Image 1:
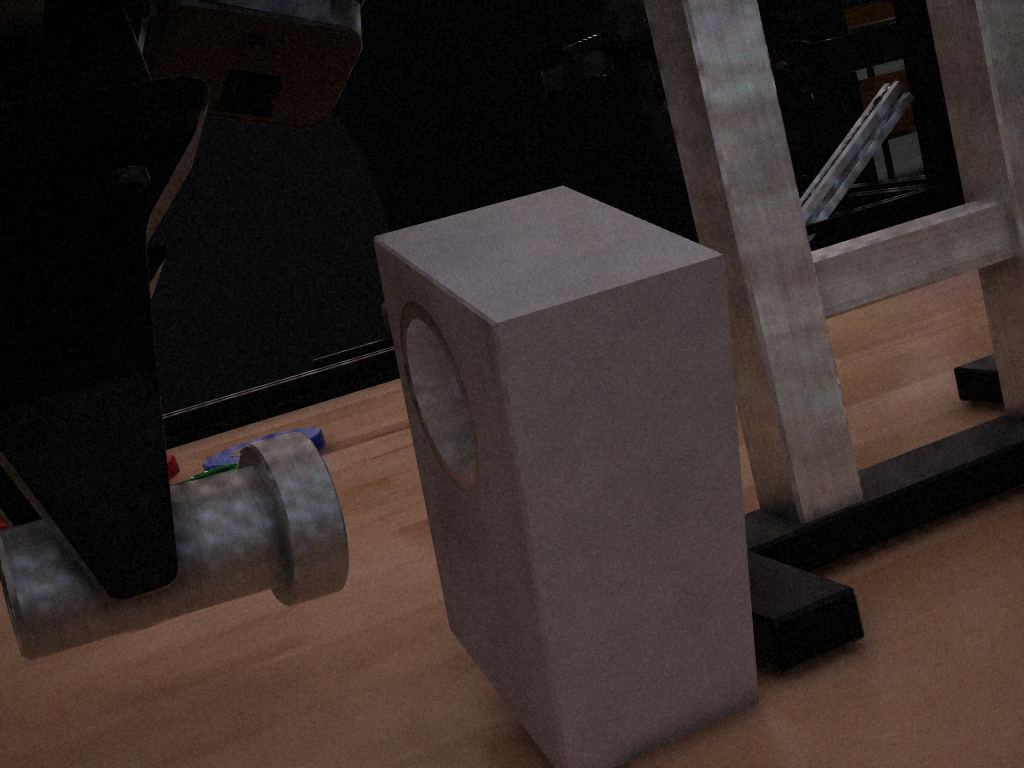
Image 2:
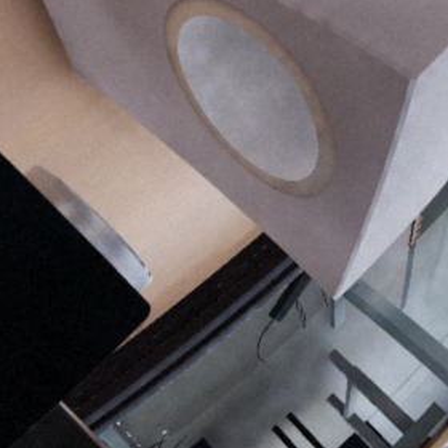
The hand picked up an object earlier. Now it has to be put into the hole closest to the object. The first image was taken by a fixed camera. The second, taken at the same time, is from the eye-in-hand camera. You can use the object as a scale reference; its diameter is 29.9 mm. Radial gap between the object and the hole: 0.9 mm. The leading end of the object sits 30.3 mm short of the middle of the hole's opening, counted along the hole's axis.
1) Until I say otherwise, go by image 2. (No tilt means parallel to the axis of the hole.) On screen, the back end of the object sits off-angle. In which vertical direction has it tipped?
Down
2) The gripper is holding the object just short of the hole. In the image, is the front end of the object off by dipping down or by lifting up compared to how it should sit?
up
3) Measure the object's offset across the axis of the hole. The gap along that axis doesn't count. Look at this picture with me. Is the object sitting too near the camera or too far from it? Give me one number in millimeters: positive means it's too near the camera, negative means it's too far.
-15.8 mm
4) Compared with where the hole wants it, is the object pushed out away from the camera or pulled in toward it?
Pushed out
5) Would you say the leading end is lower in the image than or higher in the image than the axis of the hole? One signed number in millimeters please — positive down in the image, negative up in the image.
0.5
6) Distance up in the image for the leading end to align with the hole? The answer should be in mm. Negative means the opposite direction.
0.5
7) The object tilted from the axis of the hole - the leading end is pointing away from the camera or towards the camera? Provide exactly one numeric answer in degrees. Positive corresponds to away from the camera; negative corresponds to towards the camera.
0
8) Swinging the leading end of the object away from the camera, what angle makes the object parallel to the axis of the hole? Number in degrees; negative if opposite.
0
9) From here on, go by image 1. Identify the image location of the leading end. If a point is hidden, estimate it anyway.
(318, 511)
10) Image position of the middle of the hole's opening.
(437, 397)
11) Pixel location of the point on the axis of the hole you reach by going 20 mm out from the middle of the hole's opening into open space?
(341, 427)
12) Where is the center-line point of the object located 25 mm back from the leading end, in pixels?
(182, 548)
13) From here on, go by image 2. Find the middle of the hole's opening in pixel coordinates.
(243, 101)
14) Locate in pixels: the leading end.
(93, 222)
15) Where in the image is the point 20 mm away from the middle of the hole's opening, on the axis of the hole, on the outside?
(152, 171)
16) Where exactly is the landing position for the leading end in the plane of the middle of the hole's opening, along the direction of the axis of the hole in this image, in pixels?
(215, 127)
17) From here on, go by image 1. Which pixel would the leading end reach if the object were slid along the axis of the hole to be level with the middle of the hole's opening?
(470, 459)
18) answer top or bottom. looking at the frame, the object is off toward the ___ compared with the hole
bottom
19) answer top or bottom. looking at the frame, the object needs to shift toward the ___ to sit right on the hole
top
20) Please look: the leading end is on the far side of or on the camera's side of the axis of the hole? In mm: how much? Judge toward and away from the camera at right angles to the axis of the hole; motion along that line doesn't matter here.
8.3 mm to the camera's side
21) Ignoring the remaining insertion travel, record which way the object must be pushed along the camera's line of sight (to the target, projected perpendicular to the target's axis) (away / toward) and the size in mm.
Away, 8.3 mm
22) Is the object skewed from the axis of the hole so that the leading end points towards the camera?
no
